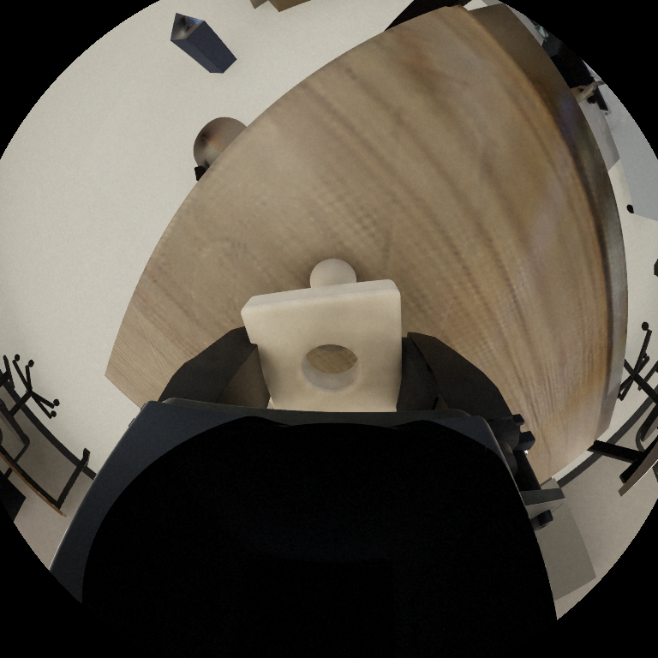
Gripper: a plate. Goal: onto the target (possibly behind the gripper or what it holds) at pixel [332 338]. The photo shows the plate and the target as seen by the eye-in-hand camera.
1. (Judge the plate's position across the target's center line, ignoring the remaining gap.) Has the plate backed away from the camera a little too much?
Yes
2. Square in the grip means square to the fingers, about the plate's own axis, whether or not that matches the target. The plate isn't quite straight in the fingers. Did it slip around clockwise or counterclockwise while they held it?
It slipped around counterclockwise, 8.6 degrees.
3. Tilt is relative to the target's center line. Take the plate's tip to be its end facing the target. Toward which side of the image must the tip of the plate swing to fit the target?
Left
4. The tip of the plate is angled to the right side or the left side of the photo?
It is angled to the right side.
